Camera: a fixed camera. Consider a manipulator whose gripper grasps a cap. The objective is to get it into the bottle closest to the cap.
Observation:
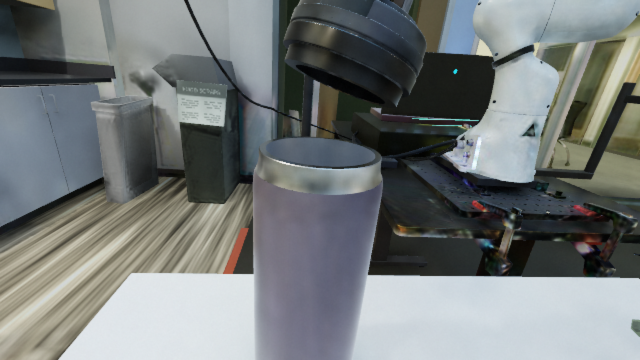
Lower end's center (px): (340, 85)
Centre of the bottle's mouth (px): (320, 149)
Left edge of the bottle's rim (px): (266, 144)
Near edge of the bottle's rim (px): (317, 165)
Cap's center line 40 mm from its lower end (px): (368, 14)
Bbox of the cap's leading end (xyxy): [284, 59, 396, 108]
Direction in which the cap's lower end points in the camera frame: [-0.37, 0.90, 0.23]
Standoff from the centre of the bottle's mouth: 39.9 mm
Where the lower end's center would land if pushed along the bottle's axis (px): (333, 151)
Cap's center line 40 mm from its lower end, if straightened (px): (348, 6)
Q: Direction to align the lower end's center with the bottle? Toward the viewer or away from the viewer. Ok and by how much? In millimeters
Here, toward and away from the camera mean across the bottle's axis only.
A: Can't tell exactly from this view: somewhere between 6.0 mm toward and 5.0 mm away. I'd look again from closer, or from another side.
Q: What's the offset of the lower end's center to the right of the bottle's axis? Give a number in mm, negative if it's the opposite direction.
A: 8.5
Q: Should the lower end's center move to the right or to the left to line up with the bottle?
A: Left
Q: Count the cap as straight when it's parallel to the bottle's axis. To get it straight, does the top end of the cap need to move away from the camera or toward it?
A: Toward
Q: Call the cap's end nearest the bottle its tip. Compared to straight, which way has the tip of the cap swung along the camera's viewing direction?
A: Toward the camera
